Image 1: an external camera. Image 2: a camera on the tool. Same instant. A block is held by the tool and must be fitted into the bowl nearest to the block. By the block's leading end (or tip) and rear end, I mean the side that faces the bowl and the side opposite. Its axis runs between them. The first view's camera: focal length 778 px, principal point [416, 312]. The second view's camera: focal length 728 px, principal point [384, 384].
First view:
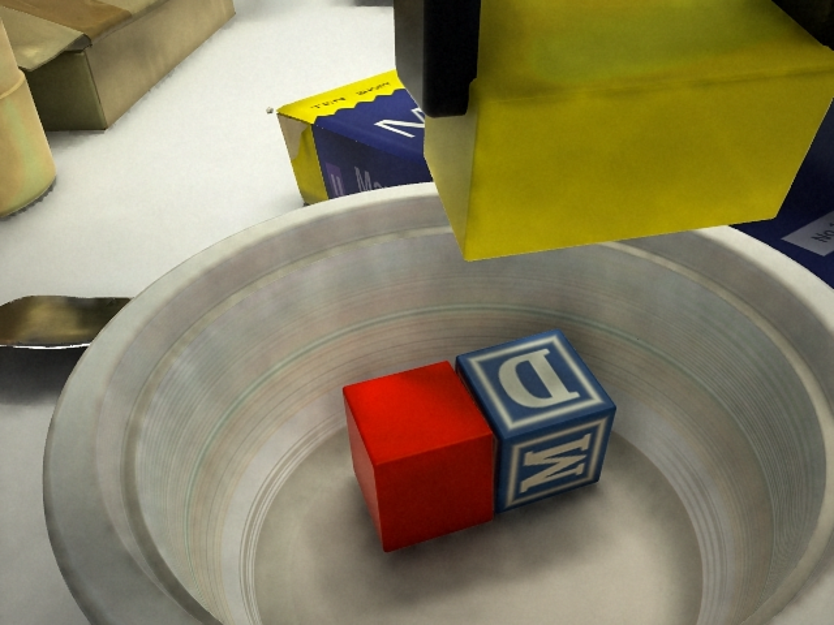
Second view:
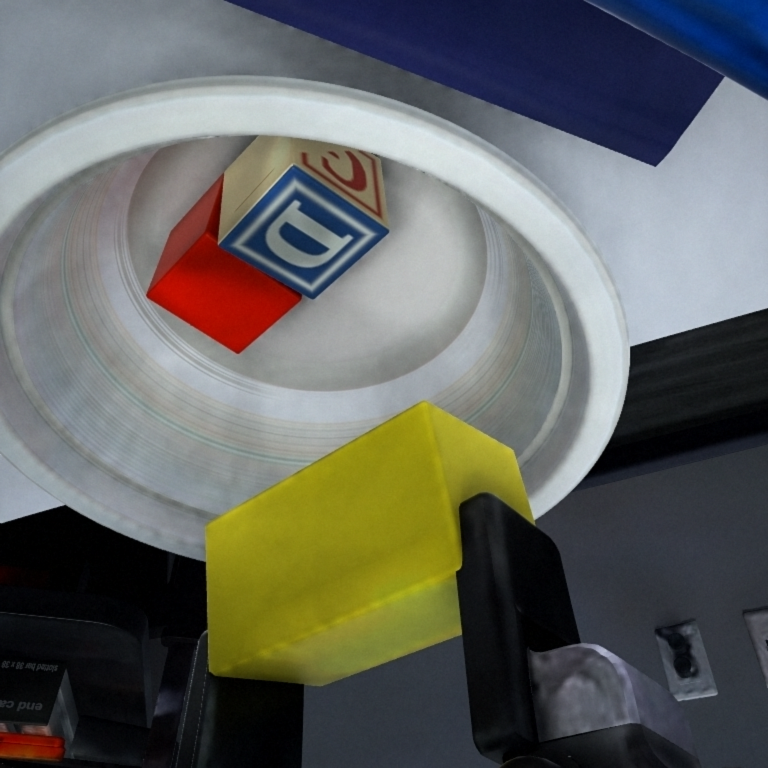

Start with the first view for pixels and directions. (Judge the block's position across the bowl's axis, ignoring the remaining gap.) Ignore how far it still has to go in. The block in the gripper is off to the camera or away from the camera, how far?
Away from the camera, 7.3 mm.

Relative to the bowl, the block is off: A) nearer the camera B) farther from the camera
B
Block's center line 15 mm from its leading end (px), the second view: [367, 561]
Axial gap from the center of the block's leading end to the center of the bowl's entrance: 31.8 mm
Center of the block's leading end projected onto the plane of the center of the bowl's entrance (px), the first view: [581, 333]
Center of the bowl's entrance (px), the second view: [286, 410]

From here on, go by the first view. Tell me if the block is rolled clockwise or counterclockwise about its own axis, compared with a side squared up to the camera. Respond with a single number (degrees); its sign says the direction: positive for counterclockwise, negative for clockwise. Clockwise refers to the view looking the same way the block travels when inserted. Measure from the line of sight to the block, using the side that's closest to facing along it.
30
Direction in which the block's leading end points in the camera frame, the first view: [-0.03, 0.67, 0.74]
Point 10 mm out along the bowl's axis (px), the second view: [281, 443]
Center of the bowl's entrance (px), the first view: [466, 351]
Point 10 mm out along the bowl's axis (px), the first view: [465, 309]

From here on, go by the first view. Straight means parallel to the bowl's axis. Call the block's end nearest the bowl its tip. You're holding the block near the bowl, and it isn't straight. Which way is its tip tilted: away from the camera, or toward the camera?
away

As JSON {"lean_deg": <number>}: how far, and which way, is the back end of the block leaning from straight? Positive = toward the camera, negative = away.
{"lean_deg": 13}
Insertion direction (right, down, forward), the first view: [0.05, 0.82, 0.56]
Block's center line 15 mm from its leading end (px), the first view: [611, 112]
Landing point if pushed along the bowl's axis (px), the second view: [362, 368]
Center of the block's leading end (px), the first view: [593, 186]

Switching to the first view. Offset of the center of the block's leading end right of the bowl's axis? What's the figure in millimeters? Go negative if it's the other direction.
22.2

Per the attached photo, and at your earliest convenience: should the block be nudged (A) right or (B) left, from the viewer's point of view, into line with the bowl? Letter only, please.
B
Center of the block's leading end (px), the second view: [356, 486]

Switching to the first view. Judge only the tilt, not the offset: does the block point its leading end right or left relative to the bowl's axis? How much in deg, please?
6° left

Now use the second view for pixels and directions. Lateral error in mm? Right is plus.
16.3 mm

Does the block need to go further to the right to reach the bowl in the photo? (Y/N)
N
